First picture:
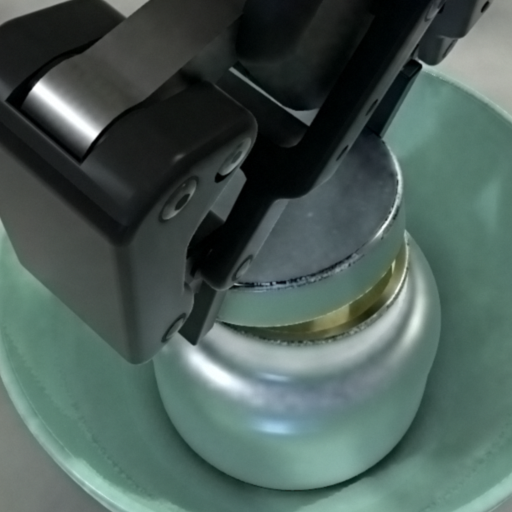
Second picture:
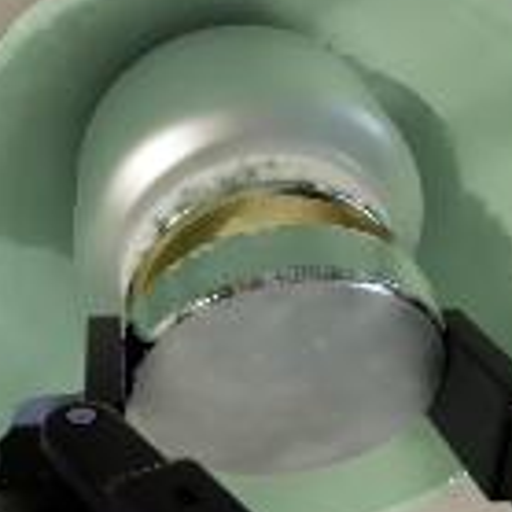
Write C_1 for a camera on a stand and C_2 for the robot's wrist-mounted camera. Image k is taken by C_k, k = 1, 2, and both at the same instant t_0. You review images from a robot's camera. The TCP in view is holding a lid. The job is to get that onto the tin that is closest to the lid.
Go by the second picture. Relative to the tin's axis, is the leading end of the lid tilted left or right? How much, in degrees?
4° right
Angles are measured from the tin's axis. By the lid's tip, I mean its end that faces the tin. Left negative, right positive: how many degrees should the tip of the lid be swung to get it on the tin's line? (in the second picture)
-4°
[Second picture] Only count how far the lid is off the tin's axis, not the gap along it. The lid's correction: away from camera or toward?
Toward the camera.
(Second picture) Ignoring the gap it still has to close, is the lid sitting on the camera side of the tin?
No
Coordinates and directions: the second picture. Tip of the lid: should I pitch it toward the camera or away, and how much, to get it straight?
Away, 10°
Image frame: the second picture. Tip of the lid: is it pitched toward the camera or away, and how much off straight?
Toward, 10°
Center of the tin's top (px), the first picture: (294, 241)
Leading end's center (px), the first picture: (276, 222)
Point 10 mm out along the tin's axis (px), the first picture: (295, 216)
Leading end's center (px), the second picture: (276, 339)
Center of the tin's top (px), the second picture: (267, 305)
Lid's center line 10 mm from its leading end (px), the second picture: (284, 377)
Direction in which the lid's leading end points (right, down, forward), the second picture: [-0.05, -0.72, 0.70]
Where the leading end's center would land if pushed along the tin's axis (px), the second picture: (272, 323)
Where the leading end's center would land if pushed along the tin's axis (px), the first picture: (276, 235)
